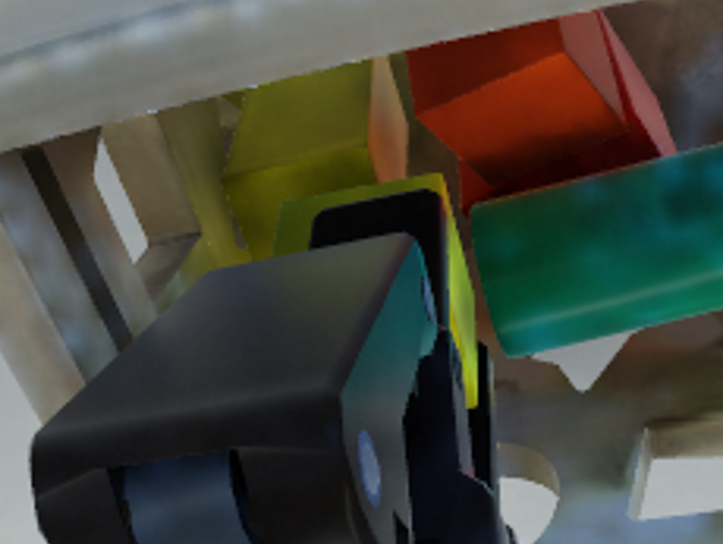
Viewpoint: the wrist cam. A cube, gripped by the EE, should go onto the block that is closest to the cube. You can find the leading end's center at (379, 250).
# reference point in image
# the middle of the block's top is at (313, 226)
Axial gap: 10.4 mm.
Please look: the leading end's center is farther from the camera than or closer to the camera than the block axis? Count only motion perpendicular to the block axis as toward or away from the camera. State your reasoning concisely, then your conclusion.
Leading end at (379, 250), block at (313, 226)
Gap along the axis ≈ 10.4 mm
Pushed straight on, it lands at (381, 219)
Its miss has a component of 13.8 px closer to the camera
Scale that way ≈ 4.34 px/mm
Offset = 13.8 / 4.34 = 3.2 mm
Final answer: closer

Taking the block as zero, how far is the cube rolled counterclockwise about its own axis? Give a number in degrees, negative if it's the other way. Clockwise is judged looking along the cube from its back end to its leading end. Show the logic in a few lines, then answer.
Across its leading end, its midline runs from (302, 263) to (459, 236)
Matched to the block, that would run from (303, 265) to (458, 234)
So it's rolled about 2° clockwise
Final answer: -2

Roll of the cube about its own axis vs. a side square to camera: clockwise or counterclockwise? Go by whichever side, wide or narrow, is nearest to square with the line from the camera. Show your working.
Across its leading end, its midline runs from (302, 263) to (459, 236)
Square to the camera, that would run from (299, 245) to (460, 254)
So it's rolled about 17° counterclockwise
Final answer: counterclockwise
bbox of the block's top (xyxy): [217, 146, 406, 299]
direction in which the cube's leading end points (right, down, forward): [0.04, -0.64, 0.77]
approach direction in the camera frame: [0.04, -0.59, 0.80]
